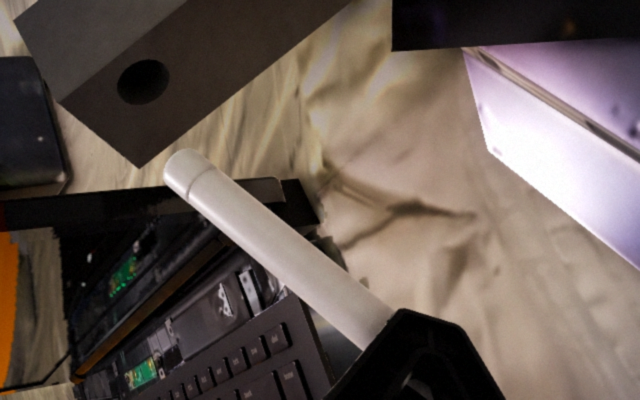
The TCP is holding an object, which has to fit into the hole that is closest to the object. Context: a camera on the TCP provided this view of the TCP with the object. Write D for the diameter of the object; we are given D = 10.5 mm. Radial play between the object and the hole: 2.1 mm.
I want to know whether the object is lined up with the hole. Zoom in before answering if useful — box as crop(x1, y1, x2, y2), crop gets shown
crop(0, 0, 360, 360)
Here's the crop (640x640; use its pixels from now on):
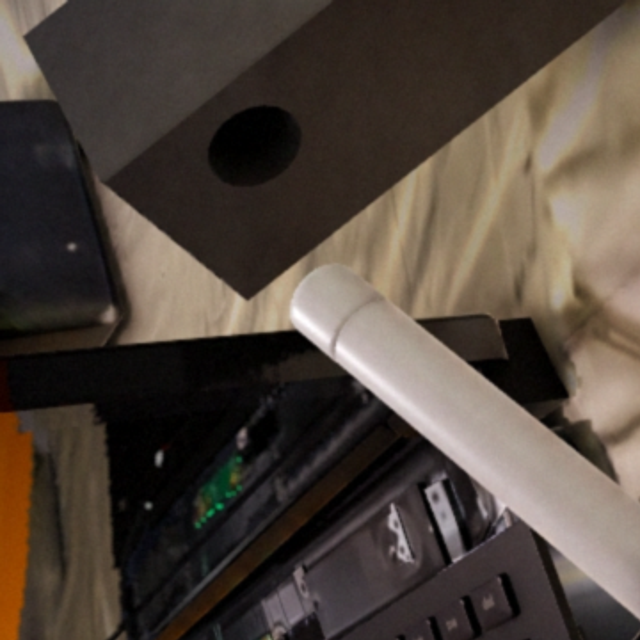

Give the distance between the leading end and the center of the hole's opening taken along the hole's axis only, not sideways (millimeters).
35.6 mm

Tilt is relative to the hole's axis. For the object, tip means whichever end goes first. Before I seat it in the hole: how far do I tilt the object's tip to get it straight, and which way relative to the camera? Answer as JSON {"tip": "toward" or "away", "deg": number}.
{"tip": "away", "deg": 7}

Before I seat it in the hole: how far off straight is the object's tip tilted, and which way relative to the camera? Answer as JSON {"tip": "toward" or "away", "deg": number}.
{"tip": "toward", "deg": 7}

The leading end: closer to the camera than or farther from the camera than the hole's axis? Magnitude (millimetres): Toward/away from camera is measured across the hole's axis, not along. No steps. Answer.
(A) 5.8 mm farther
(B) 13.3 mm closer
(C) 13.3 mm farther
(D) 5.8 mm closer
D

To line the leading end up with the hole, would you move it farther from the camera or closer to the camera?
Farther

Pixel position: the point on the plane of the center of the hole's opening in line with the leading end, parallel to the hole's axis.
[216, 135]

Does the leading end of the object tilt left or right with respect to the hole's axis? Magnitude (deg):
Left, 15°

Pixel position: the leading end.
[315, 291]

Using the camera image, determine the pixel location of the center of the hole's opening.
[255, 147]

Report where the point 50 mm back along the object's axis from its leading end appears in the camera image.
[595, 524]

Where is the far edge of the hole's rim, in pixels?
[275, 177]

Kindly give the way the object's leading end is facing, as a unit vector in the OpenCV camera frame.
[-0.73, -0.56, 0.39]
